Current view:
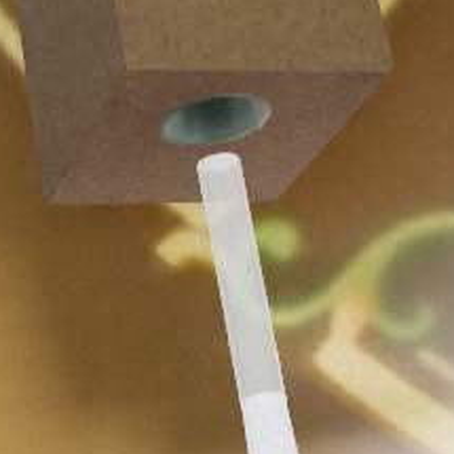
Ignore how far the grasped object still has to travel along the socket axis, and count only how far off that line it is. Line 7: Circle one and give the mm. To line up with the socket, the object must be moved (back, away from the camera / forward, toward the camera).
Forward, toward the camera, 4.7 mm
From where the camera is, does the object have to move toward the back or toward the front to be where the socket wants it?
front
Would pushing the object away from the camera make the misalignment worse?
Yes
